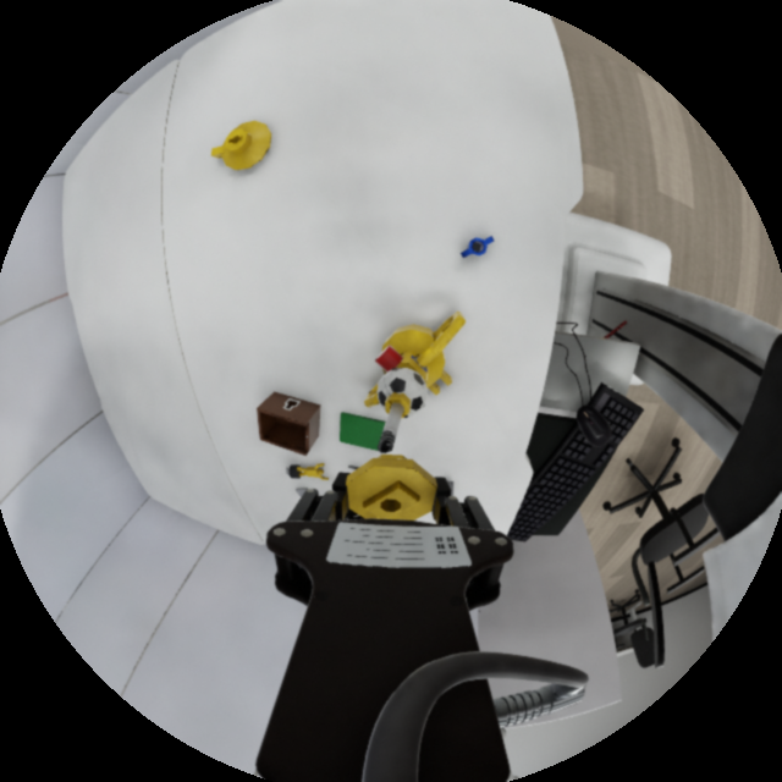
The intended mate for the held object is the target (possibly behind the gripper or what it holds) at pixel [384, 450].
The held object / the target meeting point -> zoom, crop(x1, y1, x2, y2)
crop(320, 400, 450, 530)
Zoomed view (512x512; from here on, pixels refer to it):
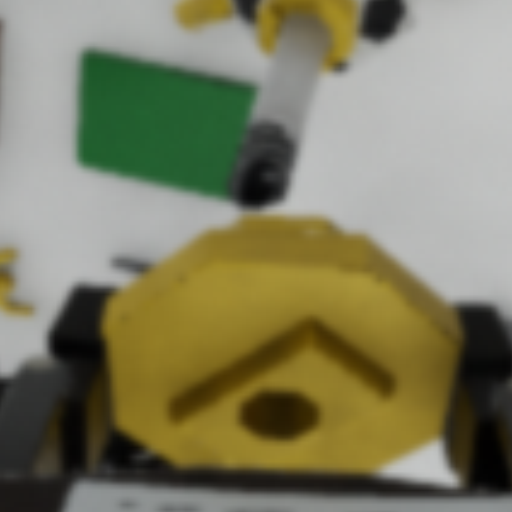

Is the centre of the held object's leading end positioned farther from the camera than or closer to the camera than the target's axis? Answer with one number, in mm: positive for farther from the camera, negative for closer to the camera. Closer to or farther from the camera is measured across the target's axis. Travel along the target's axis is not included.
1

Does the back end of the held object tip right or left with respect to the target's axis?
right

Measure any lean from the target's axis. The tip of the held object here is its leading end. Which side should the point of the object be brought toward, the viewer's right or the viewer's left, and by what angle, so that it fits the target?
The viewer's right, 9°
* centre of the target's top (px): [253, 198]
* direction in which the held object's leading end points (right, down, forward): [0.02, -0.46, 0.89]
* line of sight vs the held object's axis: 44 degrees
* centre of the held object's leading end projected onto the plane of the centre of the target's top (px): [300, 214]
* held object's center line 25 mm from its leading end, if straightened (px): [250, 406]
